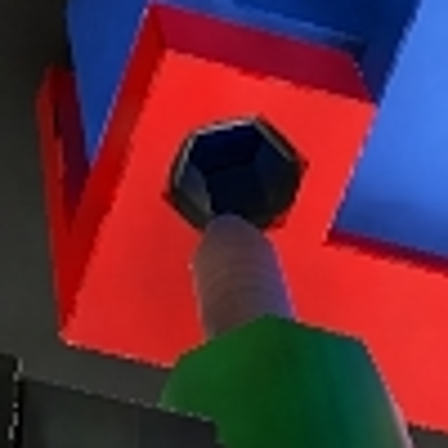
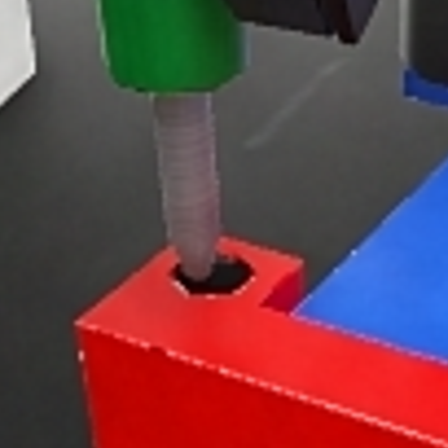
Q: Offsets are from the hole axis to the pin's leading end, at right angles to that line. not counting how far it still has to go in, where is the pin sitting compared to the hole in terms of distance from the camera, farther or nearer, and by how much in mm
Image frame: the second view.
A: nearer, 2.8 mm

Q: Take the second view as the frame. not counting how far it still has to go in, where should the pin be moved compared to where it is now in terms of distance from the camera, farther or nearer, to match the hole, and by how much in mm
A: farther, 2.8 mm

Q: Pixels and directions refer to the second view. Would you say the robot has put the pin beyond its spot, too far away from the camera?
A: No

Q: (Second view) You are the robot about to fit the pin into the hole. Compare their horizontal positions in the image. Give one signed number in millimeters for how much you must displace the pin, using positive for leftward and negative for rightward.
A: -1.7 mm

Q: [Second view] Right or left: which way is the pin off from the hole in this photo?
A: It's off to the left.

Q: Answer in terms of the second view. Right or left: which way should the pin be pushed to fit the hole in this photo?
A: It should be pushed to the right.
